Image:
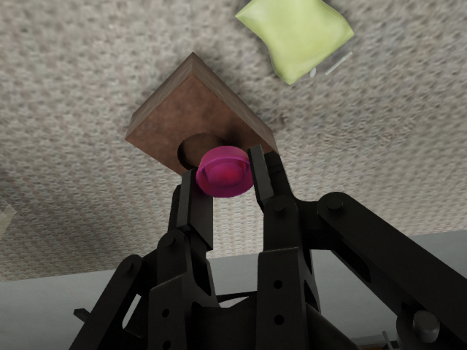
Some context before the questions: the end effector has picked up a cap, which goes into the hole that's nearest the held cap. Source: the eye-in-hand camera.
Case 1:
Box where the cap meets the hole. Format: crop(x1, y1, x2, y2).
crop(170, 70, 310, 210)
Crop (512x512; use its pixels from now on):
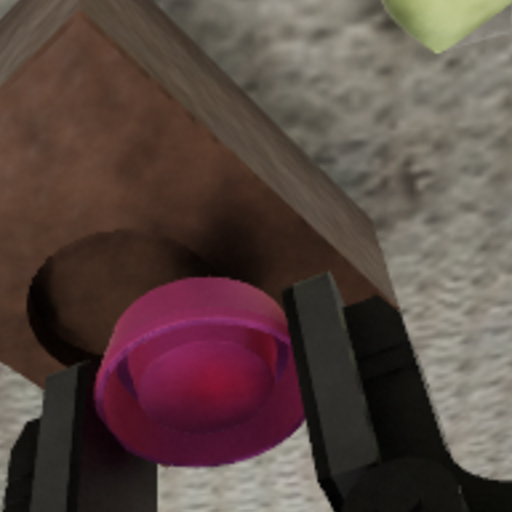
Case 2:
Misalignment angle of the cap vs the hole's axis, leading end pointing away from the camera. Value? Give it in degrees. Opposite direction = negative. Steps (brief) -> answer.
Leading end at [200, 343]
10 mm back along its center line: [207, 395]
If it were straight, that would be at [205, 392]
The difference has a component of 3.2 px away from the camera
At about 5.33 px/mm, that's 3.2 / 5.33 = 0.6 mm
Its tail end leans asin(0.6 / 10) = 3° that way, so its leading end points towards the camera
Final answer: -3
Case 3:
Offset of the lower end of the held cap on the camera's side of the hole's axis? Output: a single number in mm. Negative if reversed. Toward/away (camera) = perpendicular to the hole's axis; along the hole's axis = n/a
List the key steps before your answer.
Leading end at [200, 343], hole at [126, 310]
Gap along the axis ≈ 24.6 mm
Pushed straight in, it lands at [191, 240]
Its miss has a component of 68.1 px towards the camera
Scale that way ≈ 4.9 px/mm
Offset = 68.1 / 4.9 = 13.9 mm
Final answer: 13.9
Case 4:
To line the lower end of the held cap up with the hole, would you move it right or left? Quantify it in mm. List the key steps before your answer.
Leading end at [200, 343], hole at [126, 310]
Gap along the axis ≈ 24.6 mm
Pushed straight in, it lands at [191, 240]
Its miss has a component of 68.6 px right
Scale that way ≈ 6.18 px/mm
Offset = 68.6 / 6.18 = 11.1 mm
Final answer: 11.1 mm left
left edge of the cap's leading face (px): [108, 349]
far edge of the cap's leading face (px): [201, 404]
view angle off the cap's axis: 45°
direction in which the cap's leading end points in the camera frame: [-0.11, -0.73, 0.67]
